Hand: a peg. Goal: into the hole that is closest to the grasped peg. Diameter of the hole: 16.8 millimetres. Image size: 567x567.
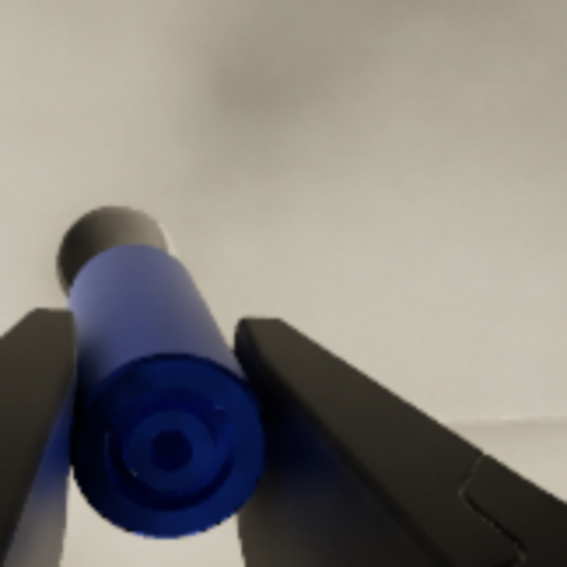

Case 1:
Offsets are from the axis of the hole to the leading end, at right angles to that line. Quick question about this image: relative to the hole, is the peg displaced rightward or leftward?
It's displaced rightward.

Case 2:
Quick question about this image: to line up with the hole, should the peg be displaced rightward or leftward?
It should be displaced leftward.

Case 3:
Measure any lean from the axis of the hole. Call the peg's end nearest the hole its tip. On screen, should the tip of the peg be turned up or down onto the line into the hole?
down

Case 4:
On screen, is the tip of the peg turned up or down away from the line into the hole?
up

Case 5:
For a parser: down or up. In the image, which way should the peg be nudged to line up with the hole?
up
